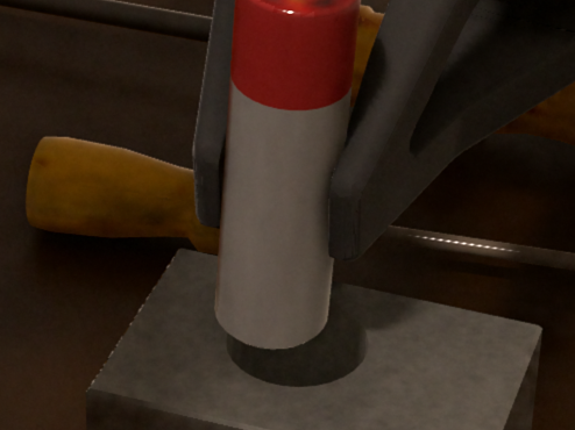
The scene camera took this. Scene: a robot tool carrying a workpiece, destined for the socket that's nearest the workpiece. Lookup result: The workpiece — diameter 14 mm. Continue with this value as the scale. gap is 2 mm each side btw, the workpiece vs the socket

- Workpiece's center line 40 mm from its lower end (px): (294, 47)
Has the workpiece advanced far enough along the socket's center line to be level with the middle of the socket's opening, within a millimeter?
No
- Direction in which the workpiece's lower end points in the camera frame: [-0.10, 0.80, 0.59]
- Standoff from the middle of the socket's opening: 5.7 mm
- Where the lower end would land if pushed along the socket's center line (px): (270, 350)
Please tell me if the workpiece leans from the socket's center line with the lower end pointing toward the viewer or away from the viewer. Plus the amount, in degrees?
Away, 3°
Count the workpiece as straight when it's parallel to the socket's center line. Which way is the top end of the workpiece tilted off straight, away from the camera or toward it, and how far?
Toward the camera, 3 degrees
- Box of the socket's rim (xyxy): [225, 298, 368, 386]
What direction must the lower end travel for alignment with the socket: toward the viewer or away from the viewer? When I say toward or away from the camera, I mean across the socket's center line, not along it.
Away
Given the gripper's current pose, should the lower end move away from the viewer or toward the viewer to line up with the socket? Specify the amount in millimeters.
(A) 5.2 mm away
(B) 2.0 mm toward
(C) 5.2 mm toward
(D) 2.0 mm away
D
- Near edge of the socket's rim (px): (296, 387)
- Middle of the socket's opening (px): (297, 341)
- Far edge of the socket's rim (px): (298, 298)
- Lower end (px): (271, 314)
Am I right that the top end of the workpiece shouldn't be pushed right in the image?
Yes
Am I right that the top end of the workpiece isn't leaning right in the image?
No
